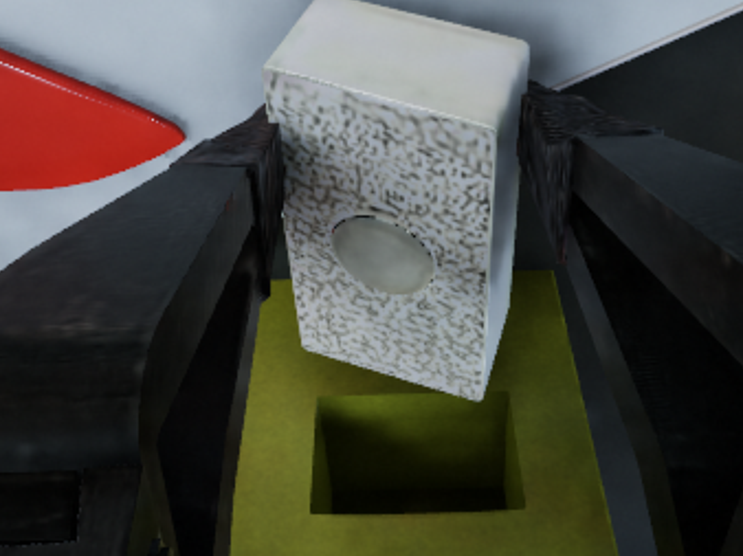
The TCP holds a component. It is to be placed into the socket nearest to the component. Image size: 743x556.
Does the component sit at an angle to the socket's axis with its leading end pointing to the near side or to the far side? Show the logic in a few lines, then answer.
Leading end at [406, 329]
50 mm back along its center line: [396, 144]
If it were straight, that would be at [395, 138]
The difference has a component of 5.8 px to the near side
At about 3.88 px/mm, that's 5.8 / 3.88 = 1.5 mm
Its back end leans asin(1.5 / 50) = 2° that way, so its leading end points to the far side
Final answer: Far side
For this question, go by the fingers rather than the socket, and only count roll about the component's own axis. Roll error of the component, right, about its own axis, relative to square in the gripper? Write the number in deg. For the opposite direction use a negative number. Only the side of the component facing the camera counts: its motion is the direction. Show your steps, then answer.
Across its leading end, its midline runs from [323, 305] to [496, 354]
Square in the fingers, that would run from [316, 335] to [497, 322]
So it's rolled about 23° left
Final answer: -23
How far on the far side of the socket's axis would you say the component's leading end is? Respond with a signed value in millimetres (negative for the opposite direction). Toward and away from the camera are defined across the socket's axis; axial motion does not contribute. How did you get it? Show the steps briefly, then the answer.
Leading end at [406, 329], socket at [414, 450]
Gap along the axis ≈ 10.3 mm
Pushed straight in, it lands at [408, 360]
Its miss has a component of 89.2 px to the far side
Scale that way ≈ 4.57 px/mm
Offset = 89.2 / 4.57 = 19.5 mm
Final answer: 19.5
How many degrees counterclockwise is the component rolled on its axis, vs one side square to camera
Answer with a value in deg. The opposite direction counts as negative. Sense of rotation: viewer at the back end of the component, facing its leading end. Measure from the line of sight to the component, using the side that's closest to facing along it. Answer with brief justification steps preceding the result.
Across its leading end, its midline runs from [323, 305] to [496, 354]
Square to the camera, that would run from [316, 333] to [498, 325]
So it's rolled about 21° clockwise
Final answer: -21
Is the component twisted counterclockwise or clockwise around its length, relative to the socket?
Clockwise
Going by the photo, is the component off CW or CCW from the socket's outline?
It's off 21° CW.
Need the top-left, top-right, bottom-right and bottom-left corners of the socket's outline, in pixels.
[316, 396], [508, 390], [526, 511], [309, 516]
